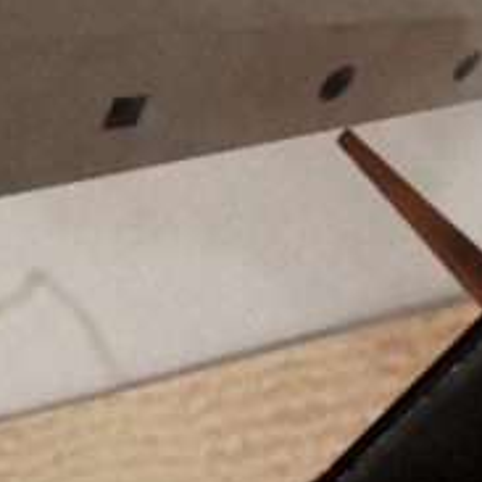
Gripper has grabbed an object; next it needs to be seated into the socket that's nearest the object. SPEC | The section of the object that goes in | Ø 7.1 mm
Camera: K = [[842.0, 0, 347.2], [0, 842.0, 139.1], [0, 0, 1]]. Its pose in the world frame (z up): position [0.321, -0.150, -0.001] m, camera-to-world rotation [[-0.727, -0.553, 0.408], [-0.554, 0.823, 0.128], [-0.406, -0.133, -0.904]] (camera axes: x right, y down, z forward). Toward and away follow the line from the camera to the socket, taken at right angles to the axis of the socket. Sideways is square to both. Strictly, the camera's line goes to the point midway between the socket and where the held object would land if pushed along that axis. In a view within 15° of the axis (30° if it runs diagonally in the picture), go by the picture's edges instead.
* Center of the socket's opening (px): (337, 83)
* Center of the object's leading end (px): (340, 133)
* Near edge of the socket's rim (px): (330, 75)
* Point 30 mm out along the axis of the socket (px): (448, 199)
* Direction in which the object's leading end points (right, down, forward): [-0.68, -0.70, 0.22]
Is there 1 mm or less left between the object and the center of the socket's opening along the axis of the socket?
No
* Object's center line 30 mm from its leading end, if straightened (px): (458, 260)
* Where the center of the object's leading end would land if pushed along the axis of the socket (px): (307, 97)
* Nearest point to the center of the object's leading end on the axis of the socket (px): (370, 119)
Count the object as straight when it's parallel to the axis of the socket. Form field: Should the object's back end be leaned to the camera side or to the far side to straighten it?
The back end should be leaned 10° to the camera side.
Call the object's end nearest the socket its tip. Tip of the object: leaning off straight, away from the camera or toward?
Toward
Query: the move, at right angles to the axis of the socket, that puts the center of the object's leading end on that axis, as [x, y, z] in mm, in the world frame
[-0.7, -4.6, -5.4]
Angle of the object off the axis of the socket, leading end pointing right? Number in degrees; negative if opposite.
-1
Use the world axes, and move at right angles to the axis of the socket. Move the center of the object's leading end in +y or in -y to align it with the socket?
-y
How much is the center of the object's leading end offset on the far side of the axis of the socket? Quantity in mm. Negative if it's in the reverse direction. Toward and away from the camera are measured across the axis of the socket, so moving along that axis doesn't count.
-4.5
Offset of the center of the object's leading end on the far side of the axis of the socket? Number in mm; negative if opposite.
-4.5
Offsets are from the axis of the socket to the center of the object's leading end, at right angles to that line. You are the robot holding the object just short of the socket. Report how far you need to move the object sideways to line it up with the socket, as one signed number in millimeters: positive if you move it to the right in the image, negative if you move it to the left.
+5.6 mm
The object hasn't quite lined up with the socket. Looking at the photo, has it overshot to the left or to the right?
It has overshot to the left.
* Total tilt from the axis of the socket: 10°
